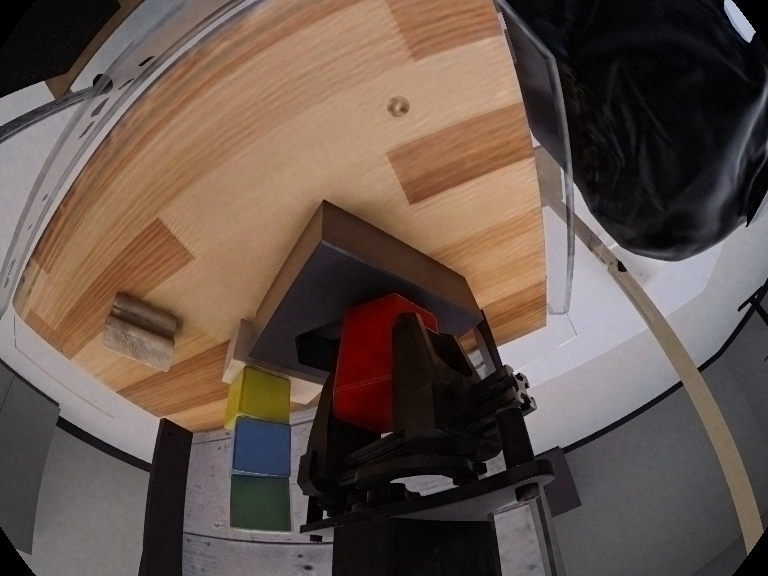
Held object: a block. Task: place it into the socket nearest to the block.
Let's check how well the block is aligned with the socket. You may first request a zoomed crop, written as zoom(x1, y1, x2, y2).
zoom(240, 160, 580, 500)
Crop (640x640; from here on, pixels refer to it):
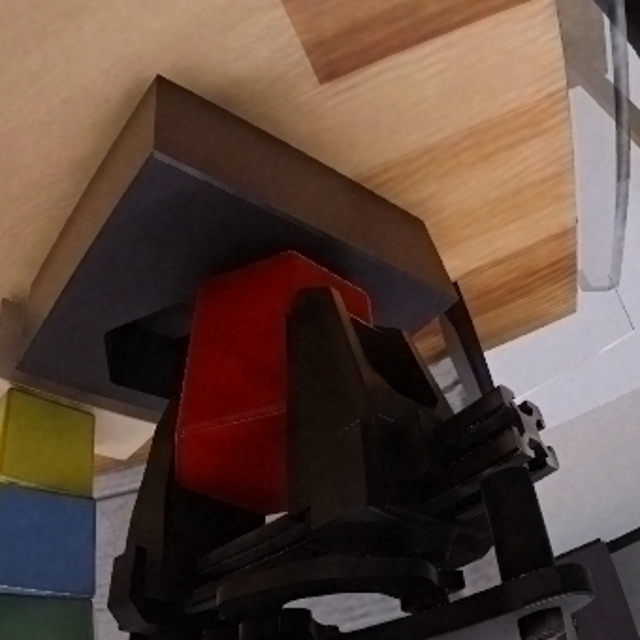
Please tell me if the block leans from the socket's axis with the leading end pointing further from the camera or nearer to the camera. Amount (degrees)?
Further, 5°
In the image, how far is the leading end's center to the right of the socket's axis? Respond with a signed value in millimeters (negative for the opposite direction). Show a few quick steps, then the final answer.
Leading end at [279, 320], socket at [180, 357]
Gap along the axis ≈ 6.9 mm
Pushed straight in, it lands at [275, 298]
Its miss has a component of 100.4 px to the right
Scale that way ≈ 3.98 px/mm
Offset = 100.4 / 3.98 = 25.2 mm
Answer: 25.2
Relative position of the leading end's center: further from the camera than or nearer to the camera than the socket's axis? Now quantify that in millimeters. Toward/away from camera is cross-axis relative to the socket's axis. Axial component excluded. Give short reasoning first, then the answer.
Leading end at [279, 320], socket at [180, 357]
Gap along the axis ≈ 6.9 mm
Pushed straight in, it lands at [275, 298]
Its miss has a component of 49.9 px nearer to the camera
Scale that way ≈ 2.46 px/mm
Offset = 49.9 / 2.46 = 20.3 mm
Answer: Nearer, 20.3 mm
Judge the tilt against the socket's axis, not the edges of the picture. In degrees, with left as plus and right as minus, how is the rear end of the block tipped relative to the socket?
+8°
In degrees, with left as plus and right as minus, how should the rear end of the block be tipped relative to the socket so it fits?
-8°
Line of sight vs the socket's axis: 54°
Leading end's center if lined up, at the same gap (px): [181, 379]
